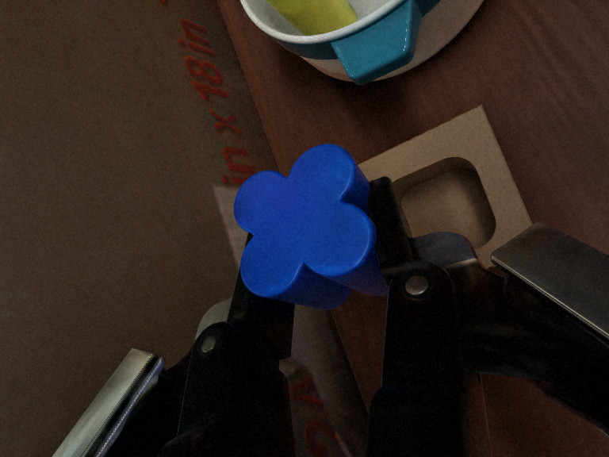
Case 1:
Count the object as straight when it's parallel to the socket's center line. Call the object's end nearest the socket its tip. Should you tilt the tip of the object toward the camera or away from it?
toward
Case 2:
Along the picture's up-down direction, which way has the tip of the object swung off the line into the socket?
Downward
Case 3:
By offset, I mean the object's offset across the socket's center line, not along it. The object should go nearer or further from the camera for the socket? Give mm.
Nearer, 20.0 mm.
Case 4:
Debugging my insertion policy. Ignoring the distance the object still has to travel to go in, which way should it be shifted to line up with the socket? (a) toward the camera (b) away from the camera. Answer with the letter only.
a
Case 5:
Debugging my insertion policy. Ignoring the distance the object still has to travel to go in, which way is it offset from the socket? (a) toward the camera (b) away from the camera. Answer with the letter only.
b
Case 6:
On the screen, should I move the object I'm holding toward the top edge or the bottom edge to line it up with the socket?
top
